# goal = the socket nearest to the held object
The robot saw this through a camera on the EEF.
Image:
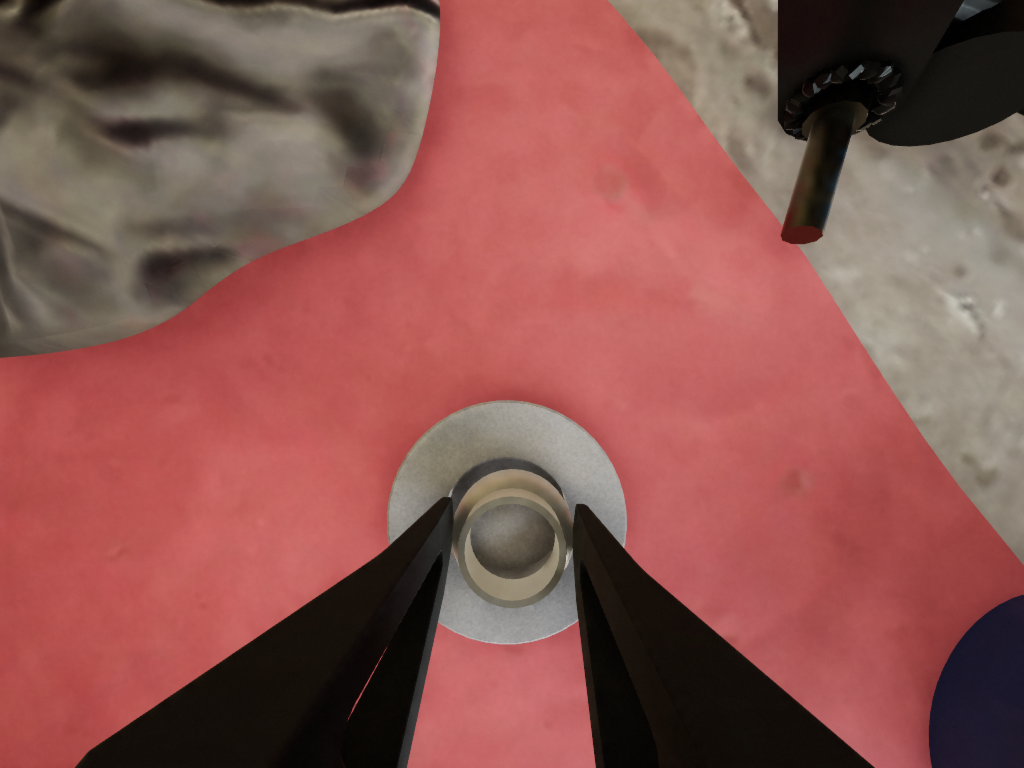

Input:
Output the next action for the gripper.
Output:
Shift the held object 2.2 mm left. Then guide it straight in.
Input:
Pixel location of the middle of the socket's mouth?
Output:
(506, 520)
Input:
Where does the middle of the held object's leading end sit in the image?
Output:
(512, 528)
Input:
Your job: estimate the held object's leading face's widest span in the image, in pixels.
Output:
119 px
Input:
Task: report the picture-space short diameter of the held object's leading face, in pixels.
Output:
116 px
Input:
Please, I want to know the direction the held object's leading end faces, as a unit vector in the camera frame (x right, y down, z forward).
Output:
[0.02, 0.05, 1.00]
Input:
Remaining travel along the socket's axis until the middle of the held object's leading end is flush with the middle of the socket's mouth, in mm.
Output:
4.7 mm
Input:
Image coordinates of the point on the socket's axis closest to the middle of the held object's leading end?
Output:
(506, 525)
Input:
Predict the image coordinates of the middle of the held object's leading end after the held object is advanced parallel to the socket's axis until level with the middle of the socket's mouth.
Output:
(512, 523)
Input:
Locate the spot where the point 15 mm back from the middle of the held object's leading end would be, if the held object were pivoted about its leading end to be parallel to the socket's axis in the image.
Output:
(512, 547)
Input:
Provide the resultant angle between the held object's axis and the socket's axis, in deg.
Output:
1°
